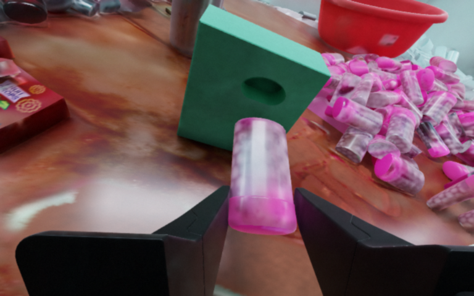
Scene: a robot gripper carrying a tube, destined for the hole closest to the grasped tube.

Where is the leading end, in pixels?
(261, 127)

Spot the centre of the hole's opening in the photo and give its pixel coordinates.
(264, 91)

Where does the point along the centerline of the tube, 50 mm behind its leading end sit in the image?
(263, 202)

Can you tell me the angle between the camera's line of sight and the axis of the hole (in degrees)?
32°

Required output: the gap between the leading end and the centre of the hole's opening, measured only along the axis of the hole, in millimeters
37.1 mm

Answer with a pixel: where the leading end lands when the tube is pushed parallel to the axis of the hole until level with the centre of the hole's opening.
(260, 95)

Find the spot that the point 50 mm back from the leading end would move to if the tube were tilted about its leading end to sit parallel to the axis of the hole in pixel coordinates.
(262, 194)

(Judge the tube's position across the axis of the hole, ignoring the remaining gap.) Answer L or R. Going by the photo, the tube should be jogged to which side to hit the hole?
R

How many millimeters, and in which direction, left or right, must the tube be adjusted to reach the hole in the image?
2.5 mm, right

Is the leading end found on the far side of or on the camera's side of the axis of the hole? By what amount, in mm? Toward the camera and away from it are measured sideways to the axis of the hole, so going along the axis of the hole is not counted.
far side, 4.3 mm

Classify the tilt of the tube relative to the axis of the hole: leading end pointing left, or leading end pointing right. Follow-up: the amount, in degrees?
0°

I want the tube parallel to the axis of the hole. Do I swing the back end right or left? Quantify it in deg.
0°

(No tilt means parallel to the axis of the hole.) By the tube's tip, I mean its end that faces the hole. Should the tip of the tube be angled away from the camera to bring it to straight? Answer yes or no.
yes

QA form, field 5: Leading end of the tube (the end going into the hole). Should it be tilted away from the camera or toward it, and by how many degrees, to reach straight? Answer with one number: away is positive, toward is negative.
12°
